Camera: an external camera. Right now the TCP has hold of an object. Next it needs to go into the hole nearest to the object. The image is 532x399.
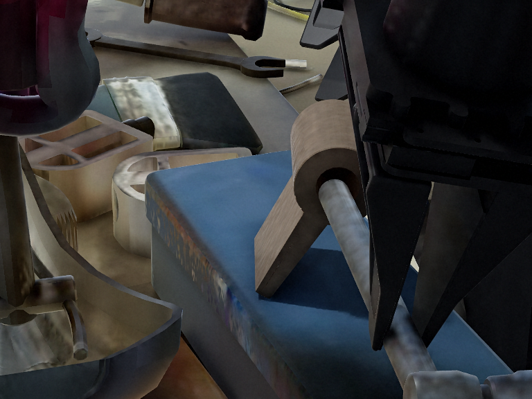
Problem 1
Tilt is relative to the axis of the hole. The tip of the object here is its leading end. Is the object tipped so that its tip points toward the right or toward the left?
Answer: Its tip points toward the left.
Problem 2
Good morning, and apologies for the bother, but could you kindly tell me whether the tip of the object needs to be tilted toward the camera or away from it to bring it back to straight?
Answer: Toward
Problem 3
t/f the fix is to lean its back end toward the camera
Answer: false
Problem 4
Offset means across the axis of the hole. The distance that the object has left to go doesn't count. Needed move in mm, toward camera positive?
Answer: 2 mm
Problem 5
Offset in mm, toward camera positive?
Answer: -2 mm
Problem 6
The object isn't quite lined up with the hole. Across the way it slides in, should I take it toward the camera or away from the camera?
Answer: toward
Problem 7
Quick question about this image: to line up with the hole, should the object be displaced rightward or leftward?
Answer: It should be displaced rightward.
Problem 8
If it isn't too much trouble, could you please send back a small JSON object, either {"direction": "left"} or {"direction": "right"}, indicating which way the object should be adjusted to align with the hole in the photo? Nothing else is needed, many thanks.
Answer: {"direction": "right"}
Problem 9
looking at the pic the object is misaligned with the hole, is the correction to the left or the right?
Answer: to the right
